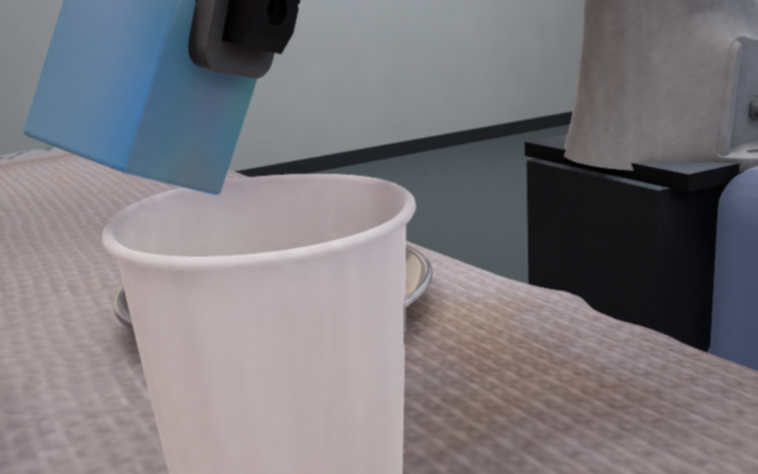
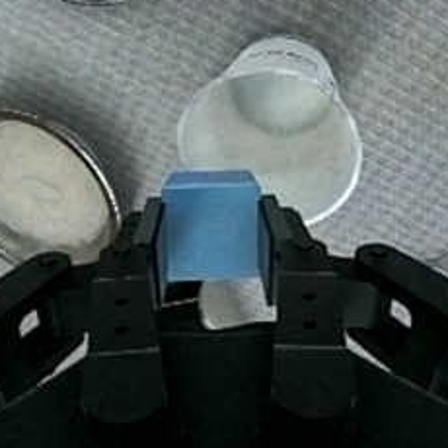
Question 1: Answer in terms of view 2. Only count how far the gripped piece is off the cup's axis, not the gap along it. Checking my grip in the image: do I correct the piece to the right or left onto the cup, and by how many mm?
Right, 16.3 mm

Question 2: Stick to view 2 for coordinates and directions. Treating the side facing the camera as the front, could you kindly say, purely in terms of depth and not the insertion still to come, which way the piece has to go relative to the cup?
Toward the front

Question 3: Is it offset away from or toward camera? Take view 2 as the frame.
Away

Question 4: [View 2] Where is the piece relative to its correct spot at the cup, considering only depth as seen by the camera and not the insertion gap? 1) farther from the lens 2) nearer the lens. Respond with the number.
1

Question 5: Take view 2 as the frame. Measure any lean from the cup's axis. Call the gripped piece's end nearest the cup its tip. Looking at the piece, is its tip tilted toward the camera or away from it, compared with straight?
away

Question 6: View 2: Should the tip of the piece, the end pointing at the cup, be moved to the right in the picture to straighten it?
Yes
